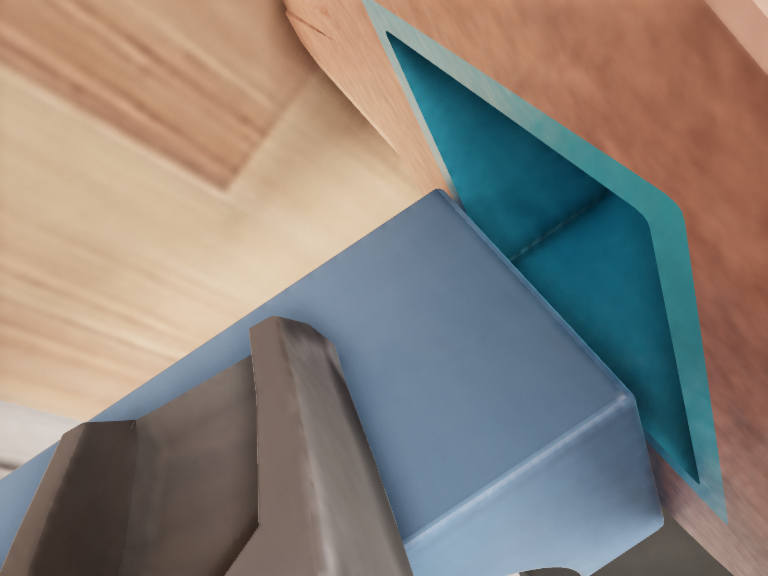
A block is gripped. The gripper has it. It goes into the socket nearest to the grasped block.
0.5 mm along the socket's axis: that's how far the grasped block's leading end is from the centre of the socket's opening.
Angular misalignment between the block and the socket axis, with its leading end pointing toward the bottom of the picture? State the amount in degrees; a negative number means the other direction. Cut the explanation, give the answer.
1
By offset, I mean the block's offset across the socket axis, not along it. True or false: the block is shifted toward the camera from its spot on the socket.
False
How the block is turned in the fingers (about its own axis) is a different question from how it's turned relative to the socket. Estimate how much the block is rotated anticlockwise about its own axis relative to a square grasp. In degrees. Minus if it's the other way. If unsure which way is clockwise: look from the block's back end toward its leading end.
-5
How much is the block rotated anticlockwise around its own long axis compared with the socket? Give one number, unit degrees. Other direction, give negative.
-4
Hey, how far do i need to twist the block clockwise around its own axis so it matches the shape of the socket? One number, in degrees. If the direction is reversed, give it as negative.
-4
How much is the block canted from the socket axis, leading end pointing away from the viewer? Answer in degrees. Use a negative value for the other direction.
-1
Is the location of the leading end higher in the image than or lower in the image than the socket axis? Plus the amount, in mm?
lower, 8 mm
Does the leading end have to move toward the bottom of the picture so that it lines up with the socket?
no
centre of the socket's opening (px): [540, 254]
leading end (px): [555, 356]
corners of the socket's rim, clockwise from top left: [383, 27], [649, 217], [700, 486], [492, 270]
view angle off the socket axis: 76 deg
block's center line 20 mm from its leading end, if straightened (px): [393, 468]
